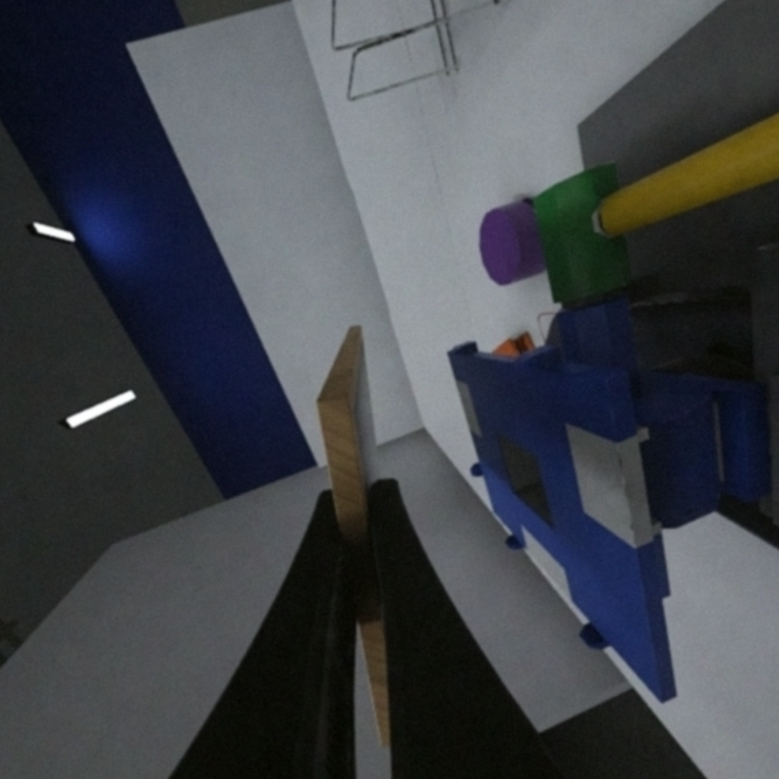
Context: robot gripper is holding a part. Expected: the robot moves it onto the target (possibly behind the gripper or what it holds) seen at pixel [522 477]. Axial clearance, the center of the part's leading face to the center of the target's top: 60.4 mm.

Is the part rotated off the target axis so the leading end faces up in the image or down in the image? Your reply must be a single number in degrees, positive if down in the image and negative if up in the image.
14.3
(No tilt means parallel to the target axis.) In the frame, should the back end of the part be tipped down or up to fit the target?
down
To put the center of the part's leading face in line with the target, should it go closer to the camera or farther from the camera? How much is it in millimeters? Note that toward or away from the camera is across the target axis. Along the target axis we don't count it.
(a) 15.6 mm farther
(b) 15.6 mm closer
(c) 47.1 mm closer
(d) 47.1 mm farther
a
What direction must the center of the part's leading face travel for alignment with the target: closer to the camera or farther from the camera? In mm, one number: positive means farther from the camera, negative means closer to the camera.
15.6
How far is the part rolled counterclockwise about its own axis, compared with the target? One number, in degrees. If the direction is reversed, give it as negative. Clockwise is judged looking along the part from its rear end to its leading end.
-6.6
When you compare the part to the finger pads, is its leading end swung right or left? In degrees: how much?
90.0° right
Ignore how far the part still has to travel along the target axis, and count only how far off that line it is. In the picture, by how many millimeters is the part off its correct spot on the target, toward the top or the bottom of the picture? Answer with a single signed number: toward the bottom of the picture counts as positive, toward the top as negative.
-21.2 mm
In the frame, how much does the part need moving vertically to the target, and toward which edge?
21.2 mm, toward the bottom edge
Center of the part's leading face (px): [376, 479]
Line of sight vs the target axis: 69.6°
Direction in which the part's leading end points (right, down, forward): [0.99, -0.11, 0.02]
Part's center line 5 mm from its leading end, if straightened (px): [364, 484]
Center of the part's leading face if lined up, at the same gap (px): [395, 529]
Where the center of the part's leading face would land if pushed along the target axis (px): [511, 426]
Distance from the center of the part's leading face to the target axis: 26.3 mm
